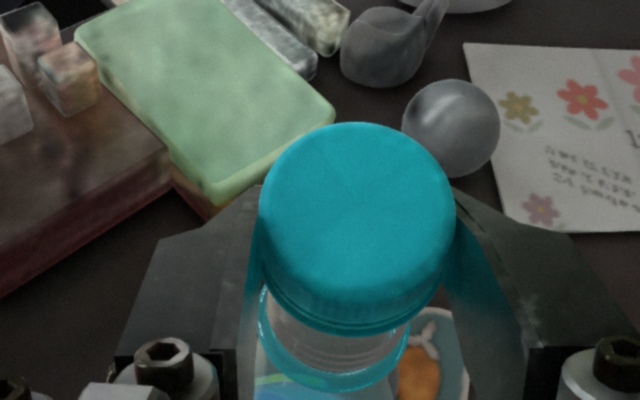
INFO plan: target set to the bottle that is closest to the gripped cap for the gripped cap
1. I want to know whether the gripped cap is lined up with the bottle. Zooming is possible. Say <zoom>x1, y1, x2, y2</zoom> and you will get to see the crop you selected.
<zoom>190, 90, 500, 400</zoom>
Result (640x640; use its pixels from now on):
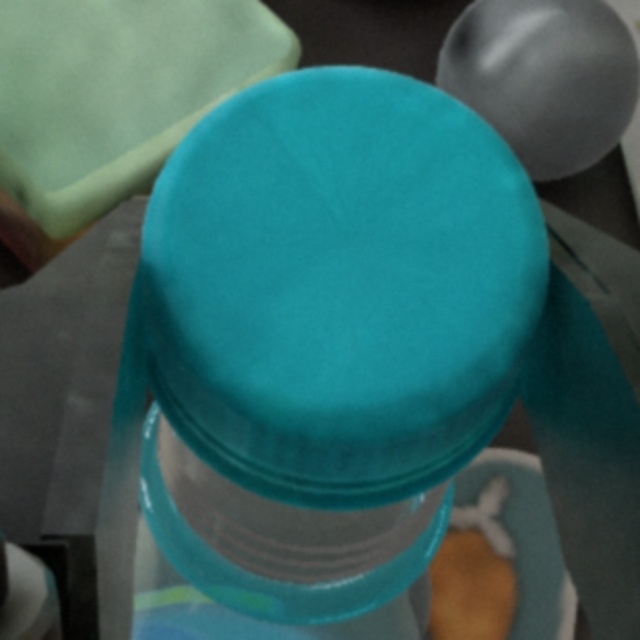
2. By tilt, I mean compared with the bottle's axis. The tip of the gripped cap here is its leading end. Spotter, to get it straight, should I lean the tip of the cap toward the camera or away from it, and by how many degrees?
Toward the camera, 13°
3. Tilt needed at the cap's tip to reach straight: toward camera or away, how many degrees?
Toward, 13°
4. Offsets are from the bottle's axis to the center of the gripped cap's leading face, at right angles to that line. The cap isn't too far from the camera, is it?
Yes, it is.
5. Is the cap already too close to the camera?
No
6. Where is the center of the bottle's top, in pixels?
(319, 386)
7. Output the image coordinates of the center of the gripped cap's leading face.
(333, 319)
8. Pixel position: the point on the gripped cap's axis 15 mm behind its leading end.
(345, 248)
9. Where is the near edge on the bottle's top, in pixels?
(283, 514)
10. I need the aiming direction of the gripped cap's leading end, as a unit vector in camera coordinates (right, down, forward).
[-0.02, 0.40, 0.92]
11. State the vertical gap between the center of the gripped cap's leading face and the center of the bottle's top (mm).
6.1 mm
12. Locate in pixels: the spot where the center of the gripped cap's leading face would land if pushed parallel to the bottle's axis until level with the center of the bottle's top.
(322, 357)
